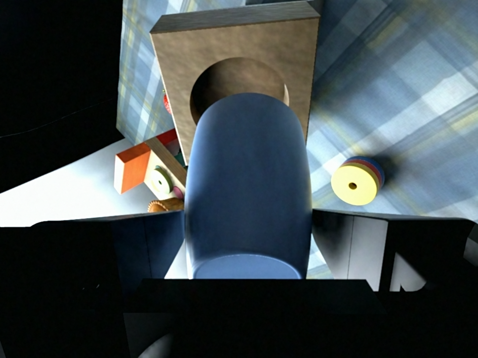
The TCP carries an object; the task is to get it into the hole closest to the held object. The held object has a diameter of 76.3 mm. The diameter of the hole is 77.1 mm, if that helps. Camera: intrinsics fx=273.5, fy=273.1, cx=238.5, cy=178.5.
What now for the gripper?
Swing the object's rear end 3 degrees right, pivoting on its leading end. Shift the object 5 mm left and 10 mm towards the camera. Then slide it straight in.

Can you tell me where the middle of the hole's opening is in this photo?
[239, 107]

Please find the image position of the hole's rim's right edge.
[288, 104]

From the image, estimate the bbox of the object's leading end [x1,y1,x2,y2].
[195, 92, 302, 179]

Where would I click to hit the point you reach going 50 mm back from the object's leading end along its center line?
[248, 191]

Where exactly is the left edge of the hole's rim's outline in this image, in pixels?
[190, 111]

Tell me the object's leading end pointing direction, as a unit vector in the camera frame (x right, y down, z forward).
[0.03, -0.69, 0.73]

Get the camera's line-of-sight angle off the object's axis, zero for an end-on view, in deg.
36 degrees

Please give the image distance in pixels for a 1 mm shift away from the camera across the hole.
1.2

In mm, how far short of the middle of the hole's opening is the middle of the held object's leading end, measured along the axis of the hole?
32 mm

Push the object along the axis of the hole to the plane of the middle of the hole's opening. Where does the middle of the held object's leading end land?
[246, 118]

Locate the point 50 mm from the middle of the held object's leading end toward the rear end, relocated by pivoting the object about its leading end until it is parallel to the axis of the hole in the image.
[253, 191]

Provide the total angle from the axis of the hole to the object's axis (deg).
3 degrees
